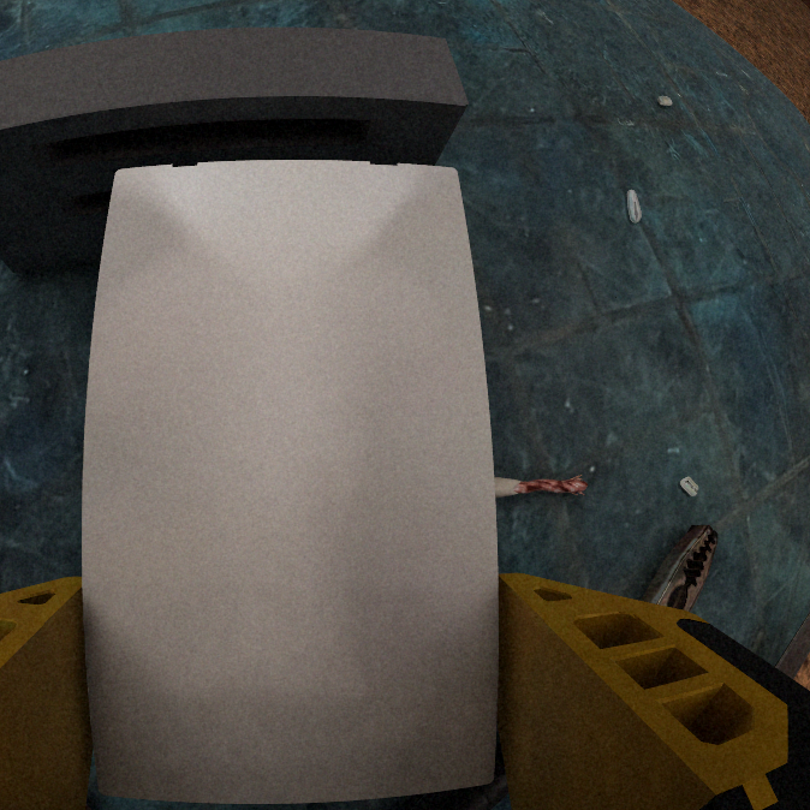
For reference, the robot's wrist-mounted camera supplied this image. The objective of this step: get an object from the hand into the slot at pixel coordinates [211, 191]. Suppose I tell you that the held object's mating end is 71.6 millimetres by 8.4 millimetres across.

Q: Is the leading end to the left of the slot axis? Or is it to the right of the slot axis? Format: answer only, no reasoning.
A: Right
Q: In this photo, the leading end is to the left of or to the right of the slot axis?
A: Right
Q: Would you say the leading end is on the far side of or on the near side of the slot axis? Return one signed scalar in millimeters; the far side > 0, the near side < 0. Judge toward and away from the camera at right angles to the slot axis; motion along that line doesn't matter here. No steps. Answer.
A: -25.2
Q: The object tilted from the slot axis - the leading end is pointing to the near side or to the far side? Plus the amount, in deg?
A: 3° to the far side
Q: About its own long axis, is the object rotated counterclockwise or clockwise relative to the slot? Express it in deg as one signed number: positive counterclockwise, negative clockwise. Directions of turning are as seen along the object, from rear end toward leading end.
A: 5
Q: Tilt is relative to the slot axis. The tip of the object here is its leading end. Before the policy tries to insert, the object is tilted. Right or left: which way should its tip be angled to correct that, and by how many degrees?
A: Left, 5 degrees
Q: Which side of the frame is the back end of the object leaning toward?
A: Left
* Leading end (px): (285, 168)
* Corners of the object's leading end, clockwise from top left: (115, 168), (455, 163), (447, 184), (124, 189)
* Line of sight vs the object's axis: 51°
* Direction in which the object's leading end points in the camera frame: [-0.03, -0.99, 0.17]
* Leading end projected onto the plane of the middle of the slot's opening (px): (280, 124)
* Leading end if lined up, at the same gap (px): (212, 232)
